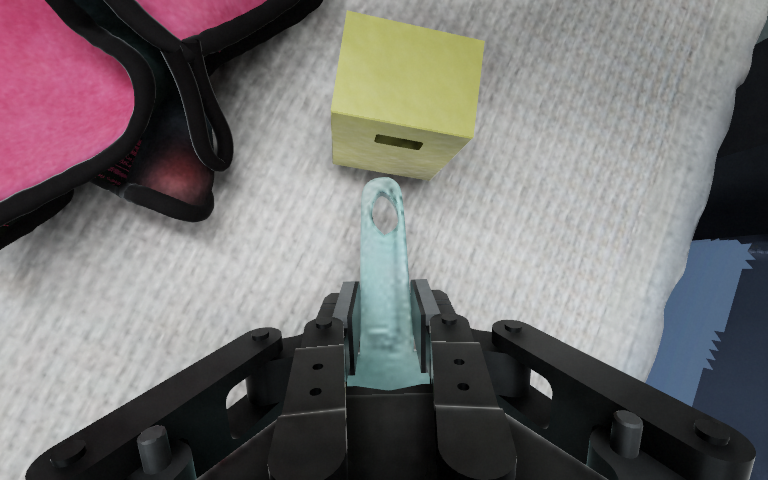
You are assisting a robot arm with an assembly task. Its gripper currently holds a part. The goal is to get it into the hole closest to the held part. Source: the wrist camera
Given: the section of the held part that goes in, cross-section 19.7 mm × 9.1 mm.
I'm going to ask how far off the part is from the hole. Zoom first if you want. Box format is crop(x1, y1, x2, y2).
crop(230, 120, 510, 400)
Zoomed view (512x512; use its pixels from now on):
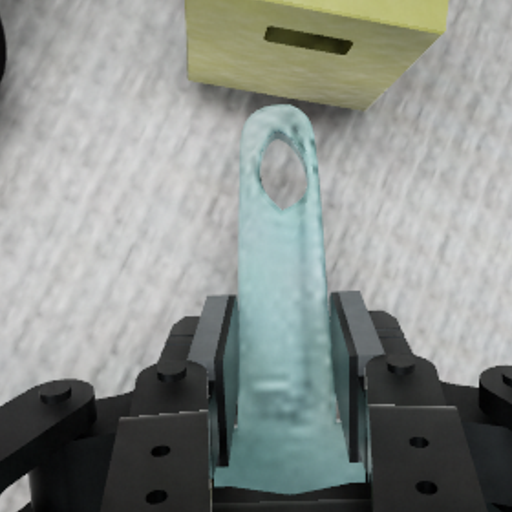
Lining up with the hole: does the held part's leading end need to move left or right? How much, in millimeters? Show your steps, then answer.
Leading end at (277, 108), hole at (308, 41)
Gap along the axis ≈ 13.7 mm
Pushed straight in, it lands at (285, 56)
Its miss has a component of 20.3 px left
Scale that way ≈ 4.06 px/mm
Offset = 20.3 / 4.06 = 5.0 mm
=> right, 5.0 mm
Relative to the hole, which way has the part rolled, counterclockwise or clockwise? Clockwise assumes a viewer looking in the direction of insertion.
counterclockwise
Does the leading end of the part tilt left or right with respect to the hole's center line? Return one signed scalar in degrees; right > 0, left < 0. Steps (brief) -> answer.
Leading end at (277, 108)
50 mm back along its center line: (285, 307)
If it were straight, that would be at (249, 305)
The difference has a component of 35.1 px right
At about 4.11 px/mm, that's 35.1 / 4.11 = 8.5 mm
Its tail end leans asin(8.5 / 50) = 10° that way, so its leading end points left
=> -10
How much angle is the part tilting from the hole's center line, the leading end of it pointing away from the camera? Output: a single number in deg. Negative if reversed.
4
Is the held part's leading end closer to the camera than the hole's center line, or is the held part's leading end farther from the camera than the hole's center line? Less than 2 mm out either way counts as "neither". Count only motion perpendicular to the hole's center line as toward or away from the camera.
farther
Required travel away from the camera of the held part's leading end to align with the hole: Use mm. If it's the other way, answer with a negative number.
-12.9
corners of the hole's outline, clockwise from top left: (267, 25), (355, 41), (345, 55), (263, 40)
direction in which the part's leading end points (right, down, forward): [-0.04, -0.98, 0.18]
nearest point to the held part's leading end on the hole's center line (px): (300, 97)
